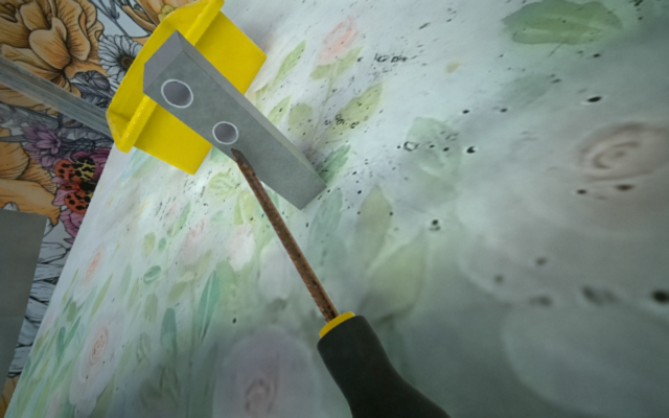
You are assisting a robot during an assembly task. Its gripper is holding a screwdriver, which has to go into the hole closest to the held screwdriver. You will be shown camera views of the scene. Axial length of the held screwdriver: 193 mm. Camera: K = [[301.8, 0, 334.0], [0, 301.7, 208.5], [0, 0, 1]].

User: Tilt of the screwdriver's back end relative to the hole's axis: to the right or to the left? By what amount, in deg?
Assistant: 5 degrees right
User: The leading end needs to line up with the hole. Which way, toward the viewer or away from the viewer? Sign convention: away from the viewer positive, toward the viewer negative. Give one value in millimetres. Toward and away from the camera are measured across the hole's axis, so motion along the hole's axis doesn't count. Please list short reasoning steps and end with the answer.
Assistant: Leading end at (235, 150), hole at (225, 133)
Gap along the axis ≈ 3.6 mm
Pushed straight in, it lands at (234, 146)
Its miss has a component of 15.4 px away from the viewer
Scale that way ≈ 1.89 px/mm
Offset = 15.4 / 1.89 = 8.1 mm
Final answer: -8.1
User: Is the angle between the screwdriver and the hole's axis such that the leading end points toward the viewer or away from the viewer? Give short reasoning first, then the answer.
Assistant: Leading end at (235, 150)
50 mm back along its center line: (276, 221)
If it were straight, that would be at (260, 210)
The difference has a component of 17.6 px away from the viewer
At about 1.86 px/mm, that's 17.6 / 1.86 = 9.5 mm
Its back end leans asin(9.5 / 50) = 11° that way, so its leading end points toward the viewer
Final answer: Toward
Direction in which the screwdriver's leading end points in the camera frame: [-0.51, -0.69, 0.51]
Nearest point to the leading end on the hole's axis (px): (227, 136)
